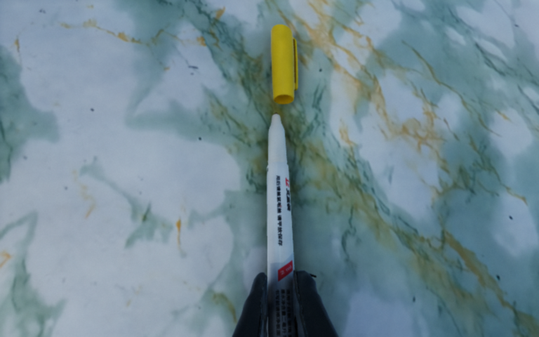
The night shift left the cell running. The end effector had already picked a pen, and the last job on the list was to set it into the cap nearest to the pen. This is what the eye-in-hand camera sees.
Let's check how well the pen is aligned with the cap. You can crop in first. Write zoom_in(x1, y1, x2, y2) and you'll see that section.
zoom_in(230, 80, 330, 180)
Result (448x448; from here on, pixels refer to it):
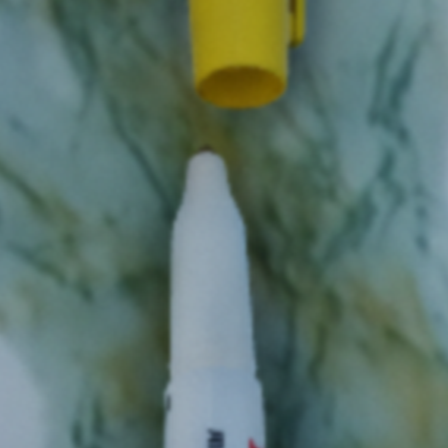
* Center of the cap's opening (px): [241, 88]
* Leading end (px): [205, 147]
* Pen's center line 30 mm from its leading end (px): [212, 368]
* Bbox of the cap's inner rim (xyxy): [200, 67, 281, 107]
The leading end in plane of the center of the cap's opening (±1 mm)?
No
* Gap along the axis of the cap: 5 mm
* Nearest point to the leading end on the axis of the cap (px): [242, 130]
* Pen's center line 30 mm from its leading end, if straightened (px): [211, 395]
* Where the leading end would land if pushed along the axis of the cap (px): [204, 105]
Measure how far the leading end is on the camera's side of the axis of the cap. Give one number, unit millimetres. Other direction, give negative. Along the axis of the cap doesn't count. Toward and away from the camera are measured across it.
-4
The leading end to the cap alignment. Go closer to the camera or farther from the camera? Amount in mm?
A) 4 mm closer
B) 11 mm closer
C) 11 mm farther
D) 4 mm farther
A
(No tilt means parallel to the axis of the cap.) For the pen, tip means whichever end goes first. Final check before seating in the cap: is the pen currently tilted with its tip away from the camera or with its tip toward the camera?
It is tilted with its tip 14.6° away from the camera.
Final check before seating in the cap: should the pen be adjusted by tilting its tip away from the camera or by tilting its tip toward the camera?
It should be adjusted by tilting its tip 14.6° toward the camera.
